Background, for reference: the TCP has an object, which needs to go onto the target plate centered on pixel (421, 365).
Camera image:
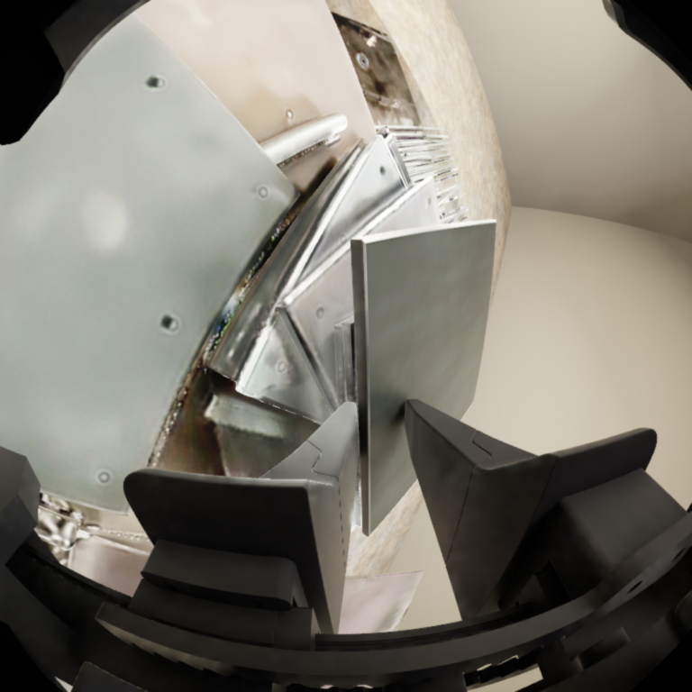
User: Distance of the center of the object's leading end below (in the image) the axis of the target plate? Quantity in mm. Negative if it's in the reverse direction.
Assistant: -3.9
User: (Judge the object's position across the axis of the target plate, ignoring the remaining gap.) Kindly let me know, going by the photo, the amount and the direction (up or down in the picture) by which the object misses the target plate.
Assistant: Up, 3.9 mm
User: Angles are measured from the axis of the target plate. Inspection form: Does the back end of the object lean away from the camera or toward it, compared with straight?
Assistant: The back end leans 3° toward the camera.
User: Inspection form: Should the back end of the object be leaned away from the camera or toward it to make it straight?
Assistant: The back end should be leaned 3° away from the camera.
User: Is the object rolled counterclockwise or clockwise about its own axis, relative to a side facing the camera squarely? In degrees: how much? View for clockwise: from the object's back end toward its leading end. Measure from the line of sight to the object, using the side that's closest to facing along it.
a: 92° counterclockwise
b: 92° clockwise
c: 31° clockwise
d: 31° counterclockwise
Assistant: d
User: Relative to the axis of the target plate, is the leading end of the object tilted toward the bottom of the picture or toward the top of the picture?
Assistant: Up
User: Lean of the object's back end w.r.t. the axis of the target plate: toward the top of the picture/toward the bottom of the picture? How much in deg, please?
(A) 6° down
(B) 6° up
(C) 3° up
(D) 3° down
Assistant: D
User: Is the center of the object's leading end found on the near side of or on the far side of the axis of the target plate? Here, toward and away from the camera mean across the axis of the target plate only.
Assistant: Near side
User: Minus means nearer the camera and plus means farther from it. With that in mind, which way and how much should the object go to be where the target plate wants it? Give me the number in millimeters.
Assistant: +21.2 mm
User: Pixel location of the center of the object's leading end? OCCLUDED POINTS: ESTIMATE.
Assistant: [441, 362]
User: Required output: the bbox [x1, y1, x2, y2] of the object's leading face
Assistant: [348, 219, 490, 533]
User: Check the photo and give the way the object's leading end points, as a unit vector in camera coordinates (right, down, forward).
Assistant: [-0.76, -0.26, 0.59]
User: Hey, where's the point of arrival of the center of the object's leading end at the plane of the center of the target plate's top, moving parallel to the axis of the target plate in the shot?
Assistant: [409, 354]
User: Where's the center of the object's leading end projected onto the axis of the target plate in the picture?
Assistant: [450, 372]
